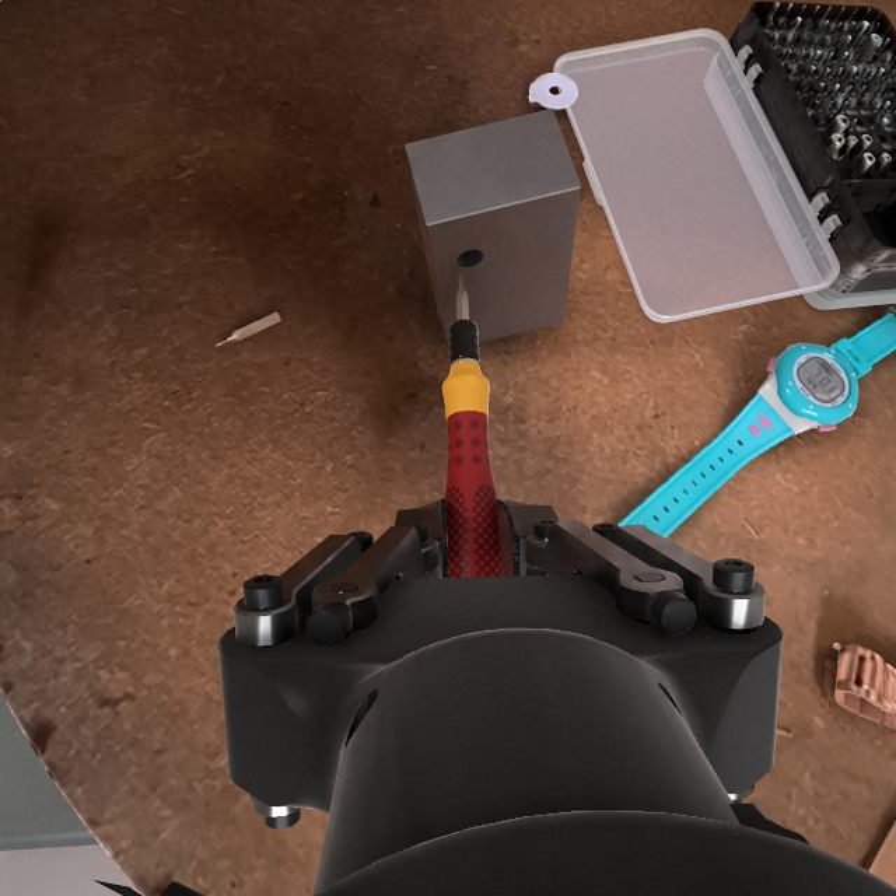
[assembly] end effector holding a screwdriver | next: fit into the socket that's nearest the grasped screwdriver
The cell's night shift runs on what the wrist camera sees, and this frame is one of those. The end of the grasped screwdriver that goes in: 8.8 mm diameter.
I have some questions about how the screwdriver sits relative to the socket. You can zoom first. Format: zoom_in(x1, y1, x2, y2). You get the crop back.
zoom_in(380, 230, 530, 380)
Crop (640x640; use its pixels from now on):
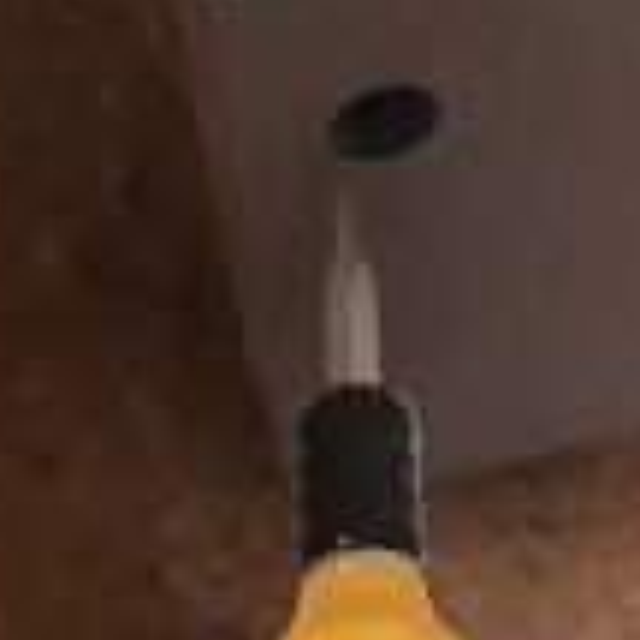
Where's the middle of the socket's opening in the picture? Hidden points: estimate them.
(383, 123)
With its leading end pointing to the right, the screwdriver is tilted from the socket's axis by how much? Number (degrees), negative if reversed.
11
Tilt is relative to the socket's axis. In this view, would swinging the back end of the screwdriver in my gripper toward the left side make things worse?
Yes
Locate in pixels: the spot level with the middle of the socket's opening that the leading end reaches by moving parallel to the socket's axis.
(329, 134)
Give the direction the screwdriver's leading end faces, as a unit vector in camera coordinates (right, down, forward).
[-0.03, -0.94, 0.35]
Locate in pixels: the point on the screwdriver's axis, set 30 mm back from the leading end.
(359, 517)
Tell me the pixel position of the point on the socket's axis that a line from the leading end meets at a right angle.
(399, 179)
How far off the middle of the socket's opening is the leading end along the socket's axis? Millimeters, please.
6 mm
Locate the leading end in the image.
(345, 190)
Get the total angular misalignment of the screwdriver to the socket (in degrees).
11°
